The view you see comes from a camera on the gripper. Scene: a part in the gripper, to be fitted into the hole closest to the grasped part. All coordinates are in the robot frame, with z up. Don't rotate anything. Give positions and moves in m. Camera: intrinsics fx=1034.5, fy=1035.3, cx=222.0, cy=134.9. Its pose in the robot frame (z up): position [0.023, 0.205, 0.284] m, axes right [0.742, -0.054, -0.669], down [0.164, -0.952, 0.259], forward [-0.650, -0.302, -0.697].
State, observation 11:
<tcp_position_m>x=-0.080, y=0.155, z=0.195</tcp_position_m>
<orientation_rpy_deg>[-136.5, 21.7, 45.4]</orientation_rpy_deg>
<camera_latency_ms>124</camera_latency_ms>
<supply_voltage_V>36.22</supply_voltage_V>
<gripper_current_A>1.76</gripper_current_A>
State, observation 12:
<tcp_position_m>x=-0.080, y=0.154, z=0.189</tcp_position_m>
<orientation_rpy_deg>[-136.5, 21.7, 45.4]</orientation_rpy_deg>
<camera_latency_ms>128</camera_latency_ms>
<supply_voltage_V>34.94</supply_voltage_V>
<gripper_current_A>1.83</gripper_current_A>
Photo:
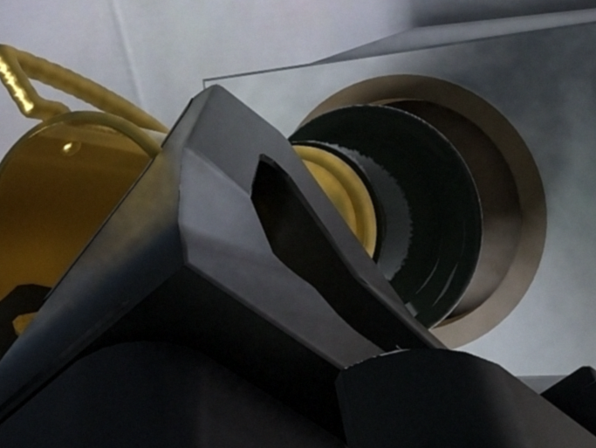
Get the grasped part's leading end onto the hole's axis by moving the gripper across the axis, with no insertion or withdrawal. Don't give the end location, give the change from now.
x=0.001, y=0.000, z=0.000
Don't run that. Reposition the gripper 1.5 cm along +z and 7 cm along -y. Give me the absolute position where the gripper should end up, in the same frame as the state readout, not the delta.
x=-0.080, y=0.084, z=0.204
